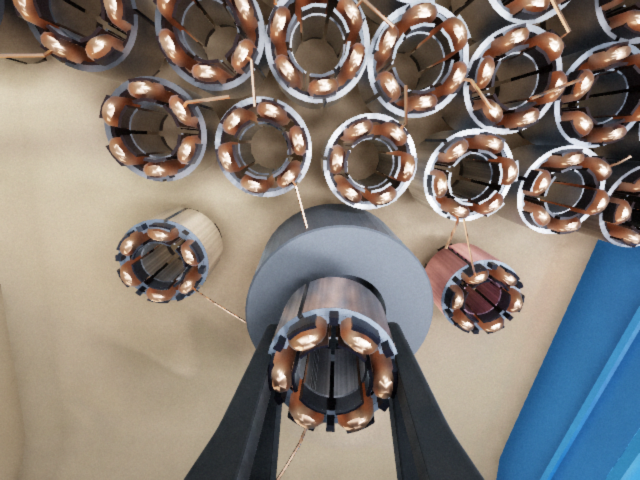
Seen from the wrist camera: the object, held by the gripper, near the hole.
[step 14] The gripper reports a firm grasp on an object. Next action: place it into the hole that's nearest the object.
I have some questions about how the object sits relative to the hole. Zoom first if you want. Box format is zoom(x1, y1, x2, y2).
zoom(160, 170, 440, 450)
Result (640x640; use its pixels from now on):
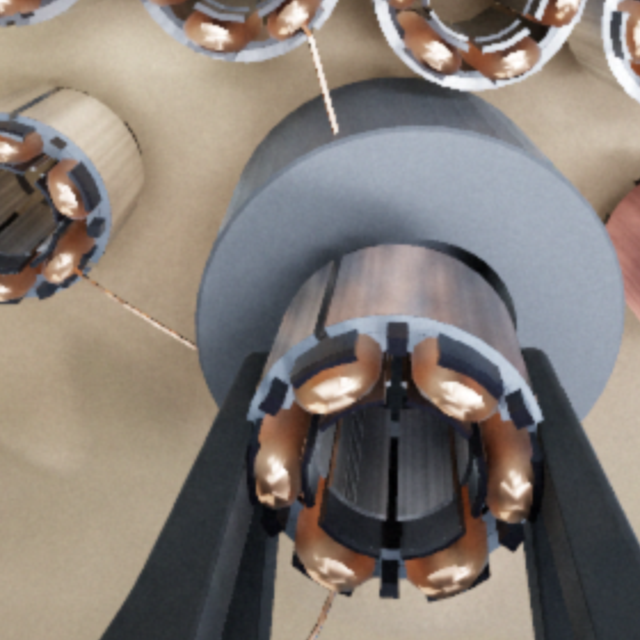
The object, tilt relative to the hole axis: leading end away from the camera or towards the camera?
Away
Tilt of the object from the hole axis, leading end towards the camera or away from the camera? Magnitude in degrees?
5 degrees away
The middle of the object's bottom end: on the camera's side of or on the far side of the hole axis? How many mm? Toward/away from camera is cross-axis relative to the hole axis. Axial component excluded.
7 mm to the camera's side
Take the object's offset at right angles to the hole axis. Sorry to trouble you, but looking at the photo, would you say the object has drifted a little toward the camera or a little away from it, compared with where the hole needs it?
toward
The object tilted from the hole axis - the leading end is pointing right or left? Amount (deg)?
5 degrees right
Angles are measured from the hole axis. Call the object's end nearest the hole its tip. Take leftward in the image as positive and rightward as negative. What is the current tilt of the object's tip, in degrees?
-5°
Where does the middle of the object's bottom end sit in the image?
(397, 341)
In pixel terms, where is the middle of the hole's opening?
(412, 334)
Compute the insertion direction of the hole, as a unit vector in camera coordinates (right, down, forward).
[-0.04, -0.31, 0.95]
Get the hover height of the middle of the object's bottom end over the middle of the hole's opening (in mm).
12
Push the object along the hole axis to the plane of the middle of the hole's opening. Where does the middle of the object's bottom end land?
(391, 304)
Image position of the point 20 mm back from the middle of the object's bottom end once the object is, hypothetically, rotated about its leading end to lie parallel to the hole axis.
(410, 424)
